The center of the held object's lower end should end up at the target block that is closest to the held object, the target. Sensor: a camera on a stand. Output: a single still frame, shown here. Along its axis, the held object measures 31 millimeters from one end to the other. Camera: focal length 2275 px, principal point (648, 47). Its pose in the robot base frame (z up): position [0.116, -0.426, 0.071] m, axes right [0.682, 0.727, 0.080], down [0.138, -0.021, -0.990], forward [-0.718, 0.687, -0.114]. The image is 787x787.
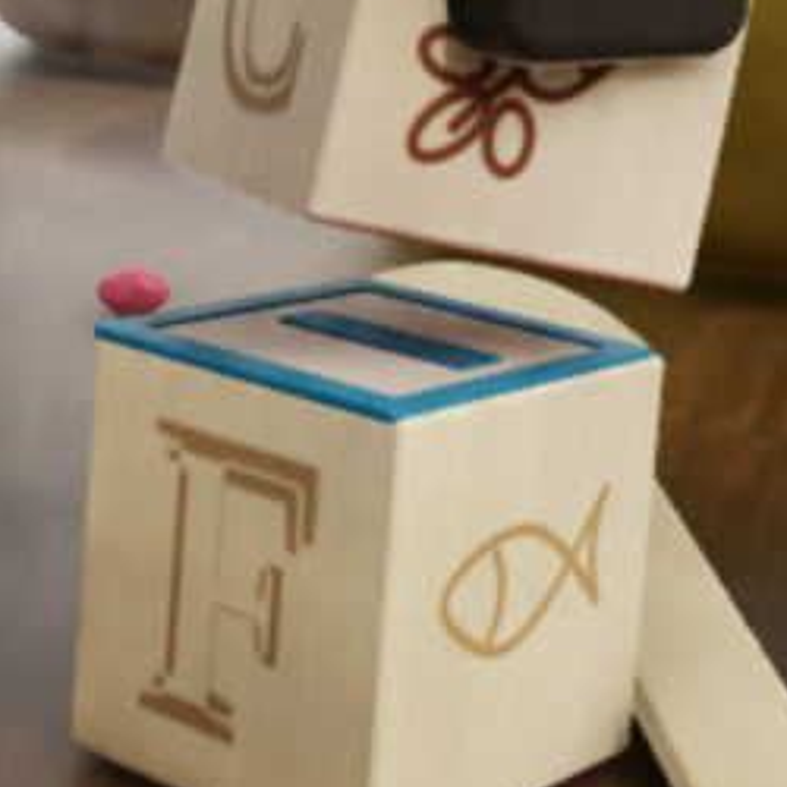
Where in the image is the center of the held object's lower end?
(416, 224)

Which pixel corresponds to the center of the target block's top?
(383, 334)

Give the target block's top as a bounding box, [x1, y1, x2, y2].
[87, 270, 667, 417]

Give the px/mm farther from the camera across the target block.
3.5

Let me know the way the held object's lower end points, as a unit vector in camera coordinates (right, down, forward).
[-0.23, 0.97, -0.03]

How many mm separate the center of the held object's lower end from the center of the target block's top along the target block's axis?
7.6 mm

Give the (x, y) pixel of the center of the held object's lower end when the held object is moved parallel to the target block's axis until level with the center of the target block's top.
(408, 329)

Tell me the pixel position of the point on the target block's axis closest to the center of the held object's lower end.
(390, 228)

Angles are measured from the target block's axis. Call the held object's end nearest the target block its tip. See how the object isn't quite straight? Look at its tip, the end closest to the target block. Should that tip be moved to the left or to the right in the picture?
Right

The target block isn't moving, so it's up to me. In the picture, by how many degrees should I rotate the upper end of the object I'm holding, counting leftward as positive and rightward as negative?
10°

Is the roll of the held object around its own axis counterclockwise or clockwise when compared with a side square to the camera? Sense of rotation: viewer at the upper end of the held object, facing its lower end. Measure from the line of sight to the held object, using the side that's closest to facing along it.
Counterclockwise

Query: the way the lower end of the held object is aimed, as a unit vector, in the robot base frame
[-0.01, -0.21, -0.98]

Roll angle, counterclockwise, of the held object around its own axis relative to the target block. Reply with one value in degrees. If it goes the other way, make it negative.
-24

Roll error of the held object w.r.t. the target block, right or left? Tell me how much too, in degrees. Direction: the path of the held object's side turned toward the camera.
Left, 24°

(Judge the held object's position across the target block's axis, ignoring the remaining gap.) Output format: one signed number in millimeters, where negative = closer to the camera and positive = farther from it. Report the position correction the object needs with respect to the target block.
-2.0

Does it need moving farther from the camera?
No.

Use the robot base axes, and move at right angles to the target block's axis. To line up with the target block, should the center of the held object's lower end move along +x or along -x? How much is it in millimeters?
+x, 0.5 mm

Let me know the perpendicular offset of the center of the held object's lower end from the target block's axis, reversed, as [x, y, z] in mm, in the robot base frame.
[0.5, -2.6, 0.0]

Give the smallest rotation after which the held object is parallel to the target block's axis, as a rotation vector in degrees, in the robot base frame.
[12, 0, 0]

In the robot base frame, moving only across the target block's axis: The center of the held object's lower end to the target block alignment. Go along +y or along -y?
-y

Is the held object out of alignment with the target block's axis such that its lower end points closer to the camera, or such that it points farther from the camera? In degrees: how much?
Closer, 7°

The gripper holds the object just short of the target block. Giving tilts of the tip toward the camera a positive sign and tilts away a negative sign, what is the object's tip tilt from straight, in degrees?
+7°
